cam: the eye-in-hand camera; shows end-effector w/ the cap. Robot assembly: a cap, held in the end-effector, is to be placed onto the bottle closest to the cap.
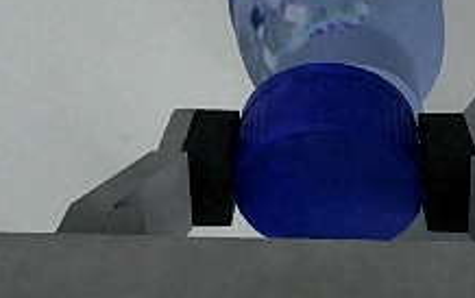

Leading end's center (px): (327, 128)
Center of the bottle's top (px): (354, 126)
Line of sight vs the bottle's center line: 38°
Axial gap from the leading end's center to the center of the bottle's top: 4.3 mm
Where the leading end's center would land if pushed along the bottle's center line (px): (326, 116)
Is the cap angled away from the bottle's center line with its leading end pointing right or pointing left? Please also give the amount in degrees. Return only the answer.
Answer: Right, 3°
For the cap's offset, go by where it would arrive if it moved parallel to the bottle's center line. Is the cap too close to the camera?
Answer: Yes.
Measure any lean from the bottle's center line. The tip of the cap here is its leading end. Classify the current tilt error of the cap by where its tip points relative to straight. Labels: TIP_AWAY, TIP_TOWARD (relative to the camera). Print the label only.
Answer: TIP_TOWARD
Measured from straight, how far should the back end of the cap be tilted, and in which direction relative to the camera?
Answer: 10°, toward the camera
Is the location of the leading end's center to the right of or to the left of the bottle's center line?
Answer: Left
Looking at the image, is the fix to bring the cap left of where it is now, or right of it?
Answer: The fix is to bring it right.
